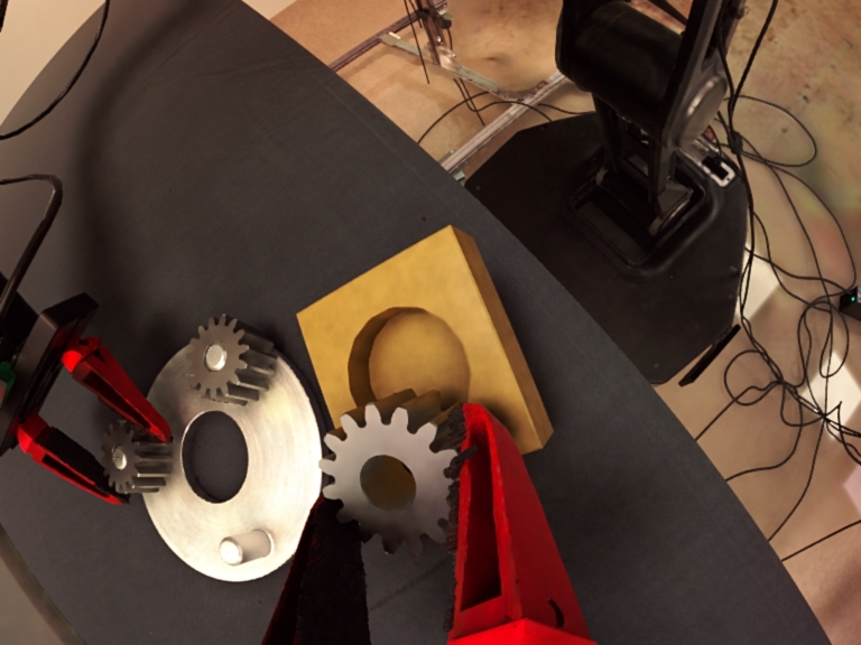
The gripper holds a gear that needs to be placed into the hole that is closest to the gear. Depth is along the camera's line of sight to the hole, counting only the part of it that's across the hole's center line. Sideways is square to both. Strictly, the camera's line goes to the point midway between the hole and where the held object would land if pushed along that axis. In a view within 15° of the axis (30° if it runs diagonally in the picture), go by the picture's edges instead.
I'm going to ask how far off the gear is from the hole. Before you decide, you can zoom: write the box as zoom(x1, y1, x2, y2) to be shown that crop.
zoom(130, 135, 640, 645)
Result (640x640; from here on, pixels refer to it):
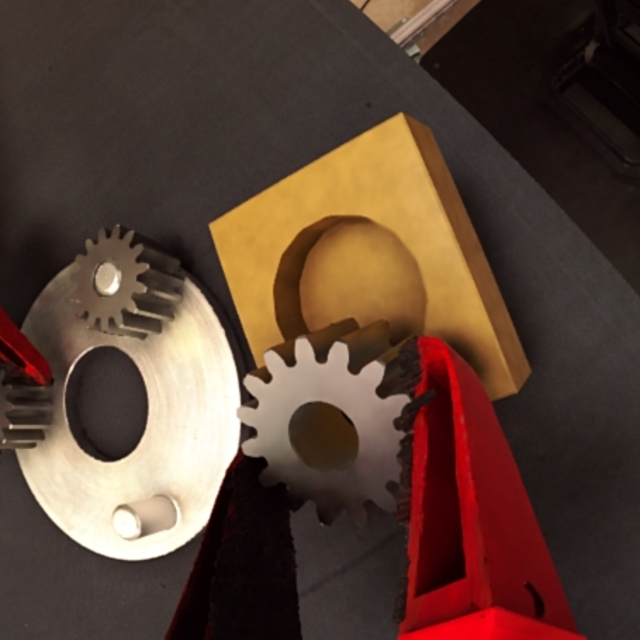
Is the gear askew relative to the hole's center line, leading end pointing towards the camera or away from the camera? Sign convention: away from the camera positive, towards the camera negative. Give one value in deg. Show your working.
If it were straight, the gear would be seen about 31° from end-on
It's seen about 28° from end-on
Its tail end leans 31 - 28 = 3° towards the camera, so its leading end points away from the camera
=> 3
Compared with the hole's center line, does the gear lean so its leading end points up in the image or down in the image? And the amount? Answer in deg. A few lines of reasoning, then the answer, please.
Leading end at [367, 402]
20 mm back along its center line: [333, 429]
If it were straight, that would be at [326, 426]
The difference has a component of 5.0 px down in the image
At about 4.67 px/mm, that's 5.0 / 4.67 = 1.1 mm
Its tail end leans asin(1.1 / 20) = 3° that way, so its leading end points up in the image
=> 3° up
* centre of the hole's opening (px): [344, 301]
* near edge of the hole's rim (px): [419, 266]
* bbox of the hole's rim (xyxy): [273, 214, 427, 386]
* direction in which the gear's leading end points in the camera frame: [0.34, -0.01, 0.94]
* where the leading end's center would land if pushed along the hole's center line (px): [376, 396]
